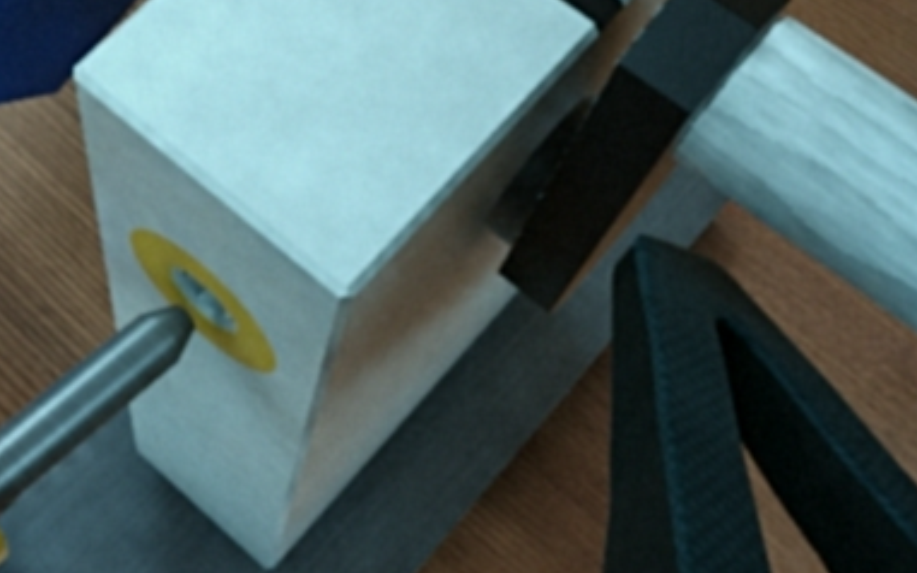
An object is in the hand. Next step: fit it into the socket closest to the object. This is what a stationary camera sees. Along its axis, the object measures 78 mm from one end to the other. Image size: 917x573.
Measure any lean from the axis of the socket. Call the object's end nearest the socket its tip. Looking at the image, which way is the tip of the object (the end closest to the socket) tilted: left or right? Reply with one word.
right
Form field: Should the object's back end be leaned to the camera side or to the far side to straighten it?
The back end should be leaned 5° to the far side.
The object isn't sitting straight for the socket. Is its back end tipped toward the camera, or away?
Toward
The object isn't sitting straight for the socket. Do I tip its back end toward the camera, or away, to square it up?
Away
